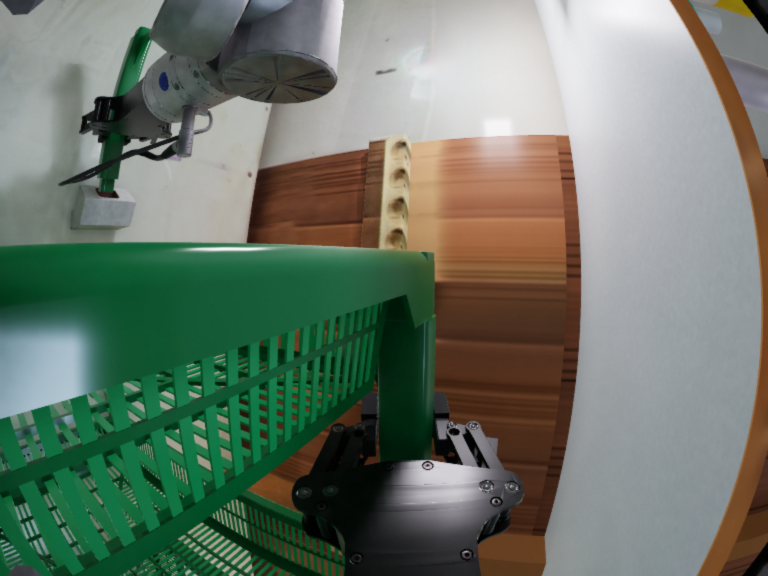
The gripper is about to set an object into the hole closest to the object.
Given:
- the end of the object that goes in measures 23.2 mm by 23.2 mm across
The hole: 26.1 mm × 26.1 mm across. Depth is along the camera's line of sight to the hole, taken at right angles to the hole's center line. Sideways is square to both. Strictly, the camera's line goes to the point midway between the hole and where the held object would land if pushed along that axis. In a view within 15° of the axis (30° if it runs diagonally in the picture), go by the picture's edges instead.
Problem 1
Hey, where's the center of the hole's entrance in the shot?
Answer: x=107, y=193
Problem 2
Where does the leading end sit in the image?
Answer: x=105, y=191
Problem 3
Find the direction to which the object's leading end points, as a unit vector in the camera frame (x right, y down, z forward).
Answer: [-0.18, 0.96, 0.21]
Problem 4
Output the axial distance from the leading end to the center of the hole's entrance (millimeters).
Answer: 5.2 mm
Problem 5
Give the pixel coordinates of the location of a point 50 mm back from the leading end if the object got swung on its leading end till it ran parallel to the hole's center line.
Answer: x=118, y=148
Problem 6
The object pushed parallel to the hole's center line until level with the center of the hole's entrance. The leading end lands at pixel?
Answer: x=104, y=196
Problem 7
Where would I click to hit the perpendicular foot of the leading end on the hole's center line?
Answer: x=108, y=188
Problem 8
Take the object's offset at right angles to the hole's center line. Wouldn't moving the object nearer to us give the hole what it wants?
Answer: No
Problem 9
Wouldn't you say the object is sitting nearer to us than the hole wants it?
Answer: Yes
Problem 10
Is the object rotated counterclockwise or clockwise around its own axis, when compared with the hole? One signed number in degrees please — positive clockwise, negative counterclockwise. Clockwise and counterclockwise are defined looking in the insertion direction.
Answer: 2.6
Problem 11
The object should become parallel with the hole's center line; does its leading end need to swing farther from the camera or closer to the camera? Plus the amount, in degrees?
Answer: farther, 18.2 degrees
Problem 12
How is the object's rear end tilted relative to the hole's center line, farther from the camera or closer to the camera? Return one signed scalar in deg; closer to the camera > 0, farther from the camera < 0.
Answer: -18.2
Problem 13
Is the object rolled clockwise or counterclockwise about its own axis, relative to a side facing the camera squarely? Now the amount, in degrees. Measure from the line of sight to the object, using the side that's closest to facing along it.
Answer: counterclockwise, 16.1 degrees
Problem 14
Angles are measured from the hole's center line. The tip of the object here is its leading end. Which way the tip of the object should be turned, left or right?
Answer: It should be turned to the left.
